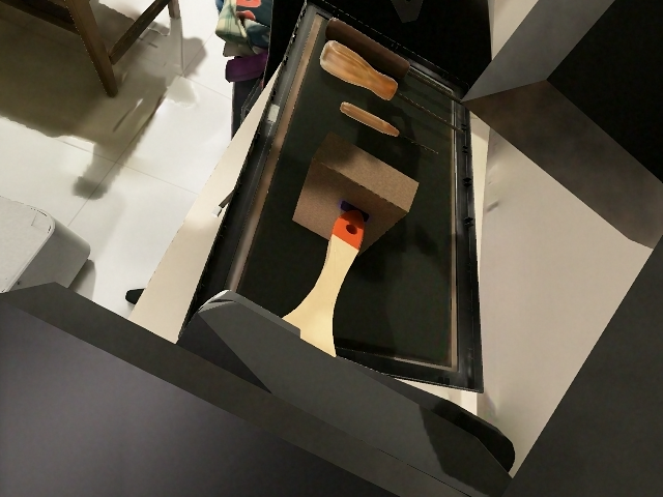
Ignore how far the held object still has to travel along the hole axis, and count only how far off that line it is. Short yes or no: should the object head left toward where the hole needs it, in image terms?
Yes
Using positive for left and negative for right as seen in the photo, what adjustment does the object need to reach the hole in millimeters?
+2.6 mm
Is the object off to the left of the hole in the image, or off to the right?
It's off to the right.
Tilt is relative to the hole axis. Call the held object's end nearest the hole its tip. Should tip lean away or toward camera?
toward
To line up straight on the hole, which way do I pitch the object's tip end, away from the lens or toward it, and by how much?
Toward the lens, 13°
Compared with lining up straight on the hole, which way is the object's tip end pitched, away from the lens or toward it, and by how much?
Away from the lens, 13°
